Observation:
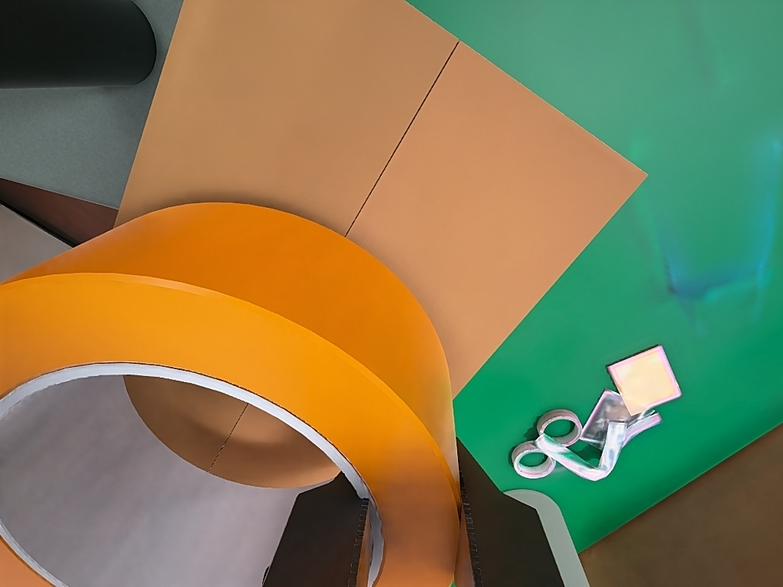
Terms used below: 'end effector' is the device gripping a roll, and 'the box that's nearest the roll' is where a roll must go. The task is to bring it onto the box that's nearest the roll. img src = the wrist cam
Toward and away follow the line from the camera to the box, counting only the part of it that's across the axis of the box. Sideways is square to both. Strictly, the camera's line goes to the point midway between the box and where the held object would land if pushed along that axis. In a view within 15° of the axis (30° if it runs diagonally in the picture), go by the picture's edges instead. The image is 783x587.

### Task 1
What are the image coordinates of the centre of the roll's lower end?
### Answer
(255, 394)

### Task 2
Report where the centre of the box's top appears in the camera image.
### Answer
(271, 362)

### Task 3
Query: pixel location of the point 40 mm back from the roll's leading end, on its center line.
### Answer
(186, 521)

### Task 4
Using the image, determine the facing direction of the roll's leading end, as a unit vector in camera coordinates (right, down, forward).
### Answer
[0.06, -0.44, 0.90]

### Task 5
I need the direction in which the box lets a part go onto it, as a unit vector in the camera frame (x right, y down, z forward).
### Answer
[0.05, -0.44, 0.89]

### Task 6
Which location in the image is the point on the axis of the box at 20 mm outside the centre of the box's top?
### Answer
(252, 401)

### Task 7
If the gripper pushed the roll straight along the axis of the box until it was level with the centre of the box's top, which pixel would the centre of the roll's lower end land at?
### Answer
(279, 346)

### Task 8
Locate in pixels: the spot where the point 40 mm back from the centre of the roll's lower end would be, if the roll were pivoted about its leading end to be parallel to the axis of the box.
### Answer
(188, 522)

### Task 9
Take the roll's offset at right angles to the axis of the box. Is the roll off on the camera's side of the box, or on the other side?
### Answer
the camera's side

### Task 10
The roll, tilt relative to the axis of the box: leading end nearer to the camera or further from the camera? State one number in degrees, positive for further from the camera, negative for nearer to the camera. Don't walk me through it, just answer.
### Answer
0
